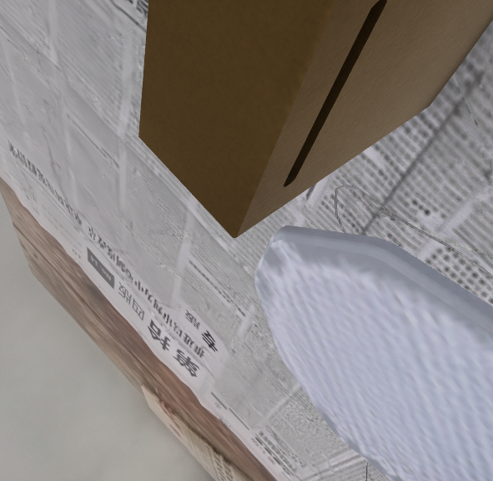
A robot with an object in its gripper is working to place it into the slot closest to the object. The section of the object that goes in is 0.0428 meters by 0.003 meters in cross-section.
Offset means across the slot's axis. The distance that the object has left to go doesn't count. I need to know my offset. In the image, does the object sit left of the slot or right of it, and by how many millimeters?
Left of it, 21.3 mm

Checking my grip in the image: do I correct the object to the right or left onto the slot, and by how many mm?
Right, 21.3 mm

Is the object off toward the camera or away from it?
toward
